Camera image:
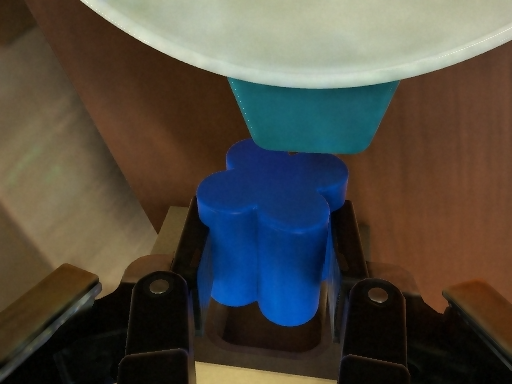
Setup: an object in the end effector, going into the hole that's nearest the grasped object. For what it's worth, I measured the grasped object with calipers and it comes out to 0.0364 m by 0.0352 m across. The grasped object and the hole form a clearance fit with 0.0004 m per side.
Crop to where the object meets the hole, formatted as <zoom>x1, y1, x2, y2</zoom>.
<zoom>180, 94, 470, 384</zoom>
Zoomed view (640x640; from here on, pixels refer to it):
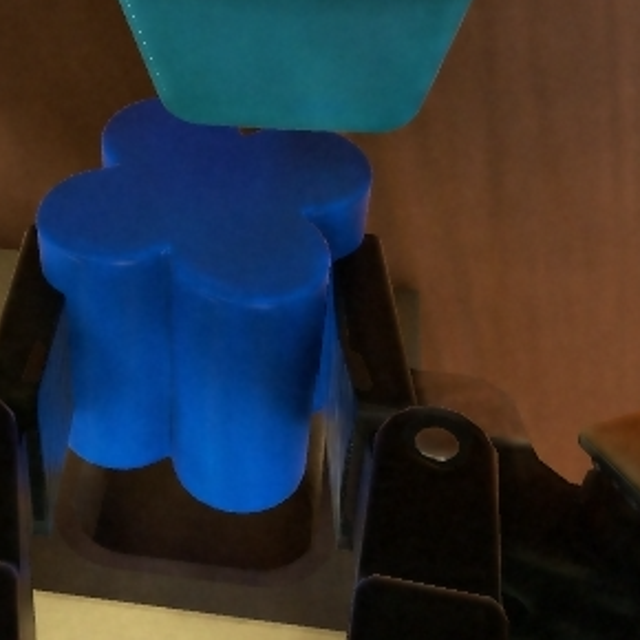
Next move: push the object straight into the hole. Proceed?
Not yet. Turn the object 15.2° counterclockwise, as seen from its back end. Then guide it straight in.
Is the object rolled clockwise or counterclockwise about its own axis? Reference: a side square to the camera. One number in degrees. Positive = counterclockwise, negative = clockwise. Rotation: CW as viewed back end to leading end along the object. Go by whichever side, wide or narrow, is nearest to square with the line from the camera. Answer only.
-21.3
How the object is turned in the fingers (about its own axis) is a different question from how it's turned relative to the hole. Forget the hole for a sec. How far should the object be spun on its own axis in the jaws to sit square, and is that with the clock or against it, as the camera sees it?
20.6 degrees against the clock
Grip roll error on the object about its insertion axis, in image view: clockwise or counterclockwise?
clockwise
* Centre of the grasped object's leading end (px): (203, 396)
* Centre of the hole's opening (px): (203, 460)
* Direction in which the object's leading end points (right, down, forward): [0.01, 0.76, 0.65]
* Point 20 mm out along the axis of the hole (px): (205, 375)
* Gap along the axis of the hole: 1.5 cm
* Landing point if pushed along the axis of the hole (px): (202, 457)
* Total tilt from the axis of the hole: 0.2°
